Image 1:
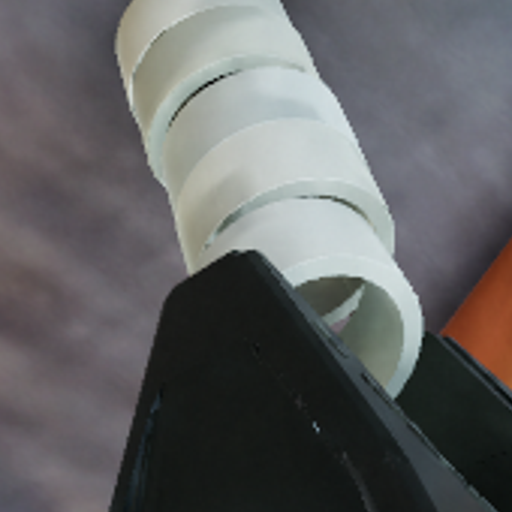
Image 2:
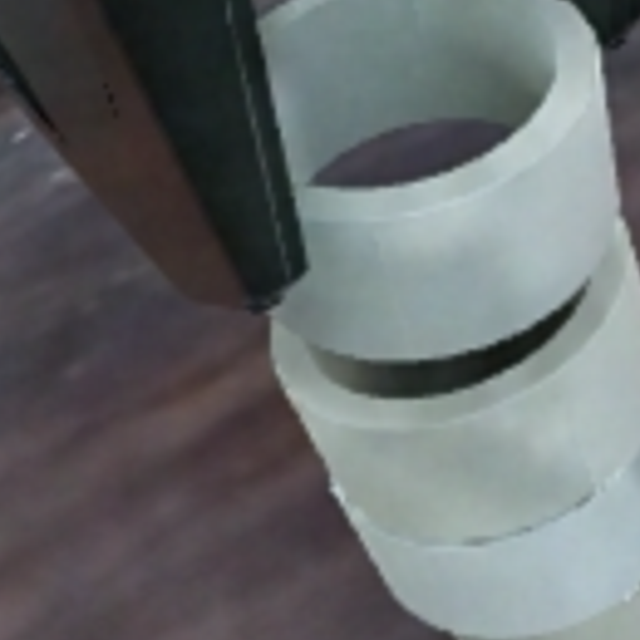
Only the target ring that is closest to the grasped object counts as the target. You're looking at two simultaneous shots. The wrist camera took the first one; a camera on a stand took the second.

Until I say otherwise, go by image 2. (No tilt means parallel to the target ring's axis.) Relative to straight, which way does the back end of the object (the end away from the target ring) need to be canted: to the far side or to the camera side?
Far side

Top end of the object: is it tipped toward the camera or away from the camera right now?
toward

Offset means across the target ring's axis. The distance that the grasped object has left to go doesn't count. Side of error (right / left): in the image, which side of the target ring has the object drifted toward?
Right

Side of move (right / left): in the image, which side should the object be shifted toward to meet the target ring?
Left

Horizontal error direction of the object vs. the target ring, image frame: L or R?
R

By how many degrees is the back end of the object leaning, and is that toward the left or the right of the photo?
6°, toward the right.

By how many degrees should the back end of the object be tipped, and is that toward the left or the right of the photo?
6°, toward the left.

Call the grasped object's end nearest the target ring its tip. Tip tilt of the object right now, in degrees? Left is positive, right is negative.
+6°

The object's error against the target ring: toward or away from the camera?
Away

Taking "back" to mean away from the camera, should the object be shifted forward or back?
forward
